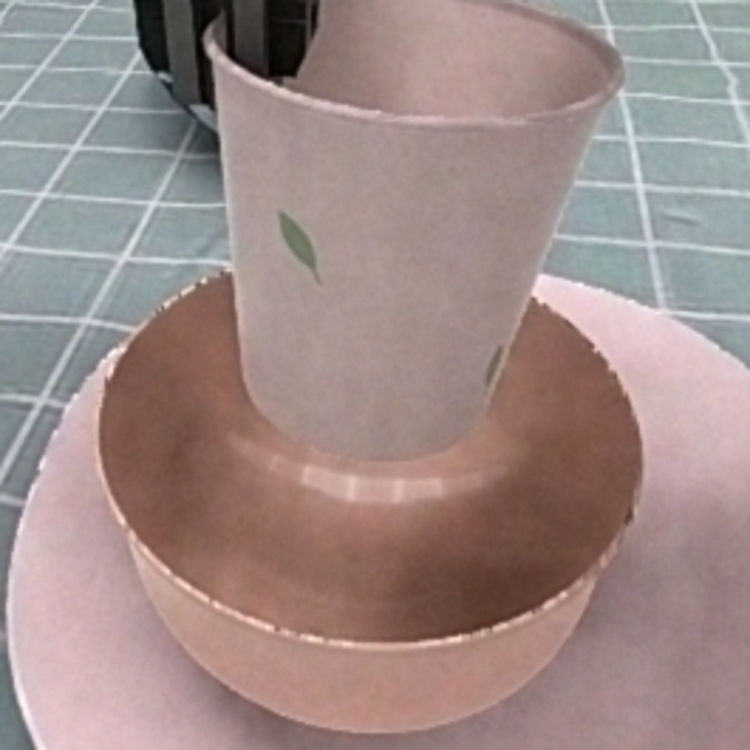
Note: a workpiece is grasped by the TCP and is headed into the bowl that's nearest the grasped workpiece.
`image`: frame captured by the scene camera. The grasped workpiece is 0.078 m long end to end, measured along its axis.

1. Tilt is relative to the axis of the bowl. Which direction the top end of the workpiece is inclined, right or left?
It is inclined to the right.
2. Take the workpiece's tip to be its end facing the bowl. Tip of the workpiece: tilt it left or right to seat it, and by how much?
Right by 5°
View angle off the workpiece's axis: 52 degrees
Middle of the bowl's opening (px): [357, 404]
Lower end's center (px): [362, 383]
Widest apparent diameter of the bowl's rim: 537 px
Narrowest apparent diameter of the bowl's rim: 390 px
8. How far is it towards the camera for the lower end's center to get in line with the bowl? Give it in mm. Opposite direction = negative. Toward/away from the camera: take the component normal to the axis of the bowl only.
-0.8
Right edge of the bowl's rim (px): [632, 418]
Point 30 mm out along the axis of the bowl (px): [359, 296]
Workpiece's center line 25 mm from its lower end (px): [375, 285]
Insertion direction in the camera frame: [0.07, 0.84, 0.54]
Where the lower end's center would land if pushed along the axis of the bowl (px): [361, 406]
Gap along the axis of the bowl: 7.0 mm
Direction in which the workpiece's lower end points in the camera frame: [-0.03, 0.88, 0.47]
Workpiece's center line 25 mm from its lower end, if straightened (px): [364, 291]
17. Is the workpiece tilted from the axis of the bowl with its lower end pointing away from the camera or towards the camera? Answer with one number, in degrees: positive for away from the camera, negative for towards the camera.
-5
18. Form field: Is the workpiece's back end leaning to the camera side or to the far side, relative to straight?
The back end leans 5° to the far side.
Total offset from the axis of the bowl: 1.1 mm
